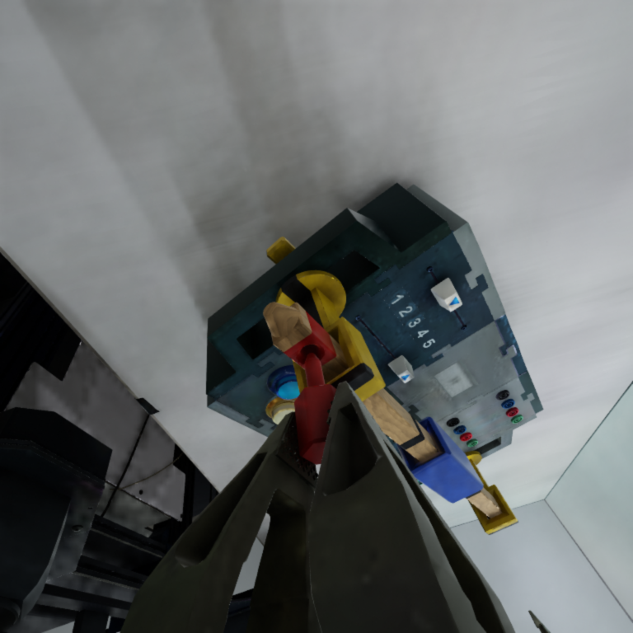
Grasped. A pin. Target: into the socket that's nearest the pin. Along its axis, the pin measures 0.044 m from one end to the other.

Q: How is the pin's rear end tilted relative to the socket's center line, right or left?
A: left

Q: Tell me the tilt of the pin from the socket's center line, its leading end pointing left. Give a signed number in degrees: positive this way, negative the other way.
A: -5
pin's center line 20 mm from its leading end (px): [317, 393]
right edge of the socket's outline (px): [323, 350]
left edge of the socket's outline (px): [298, 358]

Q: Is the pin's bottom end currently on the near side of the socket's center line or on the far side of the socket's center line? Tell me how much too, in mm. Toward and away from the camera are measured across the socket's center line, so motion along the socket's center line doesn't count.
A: 2.1 mm to the near side

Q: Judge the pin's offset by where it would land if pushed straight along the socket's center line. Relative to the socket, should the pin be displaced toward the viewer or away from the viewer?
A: Away from the viewer
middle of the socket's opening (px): [310, 354]
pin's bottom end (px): [311, 355]
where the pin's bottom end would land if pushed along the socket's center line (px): [309, 351]
